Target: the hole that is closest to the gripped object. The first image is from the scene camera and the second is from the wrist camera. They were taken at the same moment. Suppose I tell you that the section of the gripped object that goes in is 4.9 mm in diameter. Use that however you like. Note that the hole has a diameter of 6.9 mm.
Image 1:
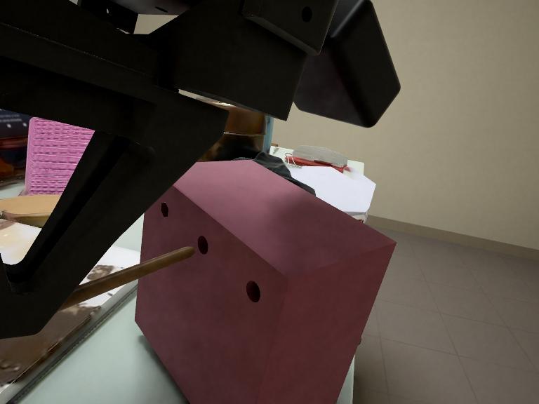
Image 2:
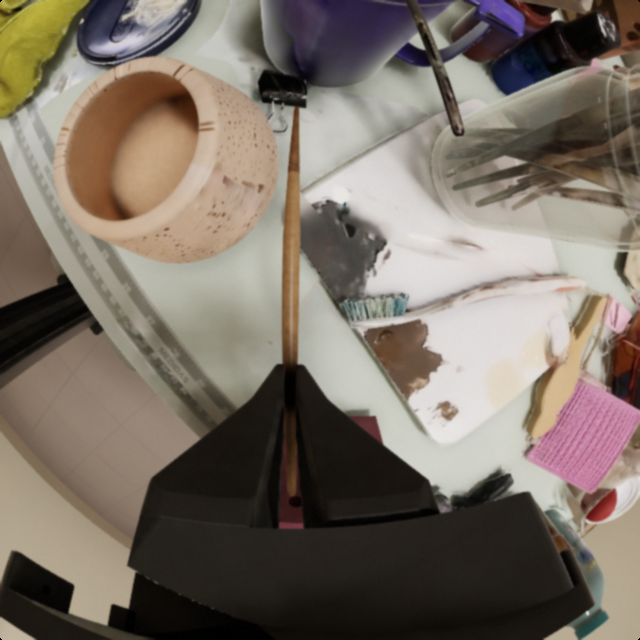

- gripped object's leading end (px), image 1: (193, 250)
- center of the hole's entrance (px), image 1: (202, 245)
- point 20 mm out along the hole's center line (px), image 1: (150, 256)
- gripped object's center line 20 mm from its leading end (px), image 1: (138, 271)
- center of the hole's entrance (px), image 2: (296, 501)
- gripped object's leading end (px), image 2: (292, 494)
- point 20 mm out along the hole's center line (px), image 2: (295, 473)
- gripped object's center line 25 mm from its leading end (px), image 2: (291, 450)
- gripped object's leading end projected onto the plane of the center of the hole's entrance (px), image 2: (292, 501)
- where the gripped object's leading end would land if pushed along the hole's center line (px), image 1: (205, 247)
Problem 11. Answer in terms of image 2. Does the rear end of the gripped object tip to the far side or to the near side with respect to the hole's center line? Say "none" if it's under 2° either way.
far side
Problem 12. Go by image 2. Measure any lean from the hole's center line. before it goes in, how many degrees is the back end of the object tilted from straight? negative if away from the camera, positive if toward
-10°
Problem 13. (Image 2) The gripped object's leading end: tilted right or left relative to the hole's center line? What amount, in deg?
1° left
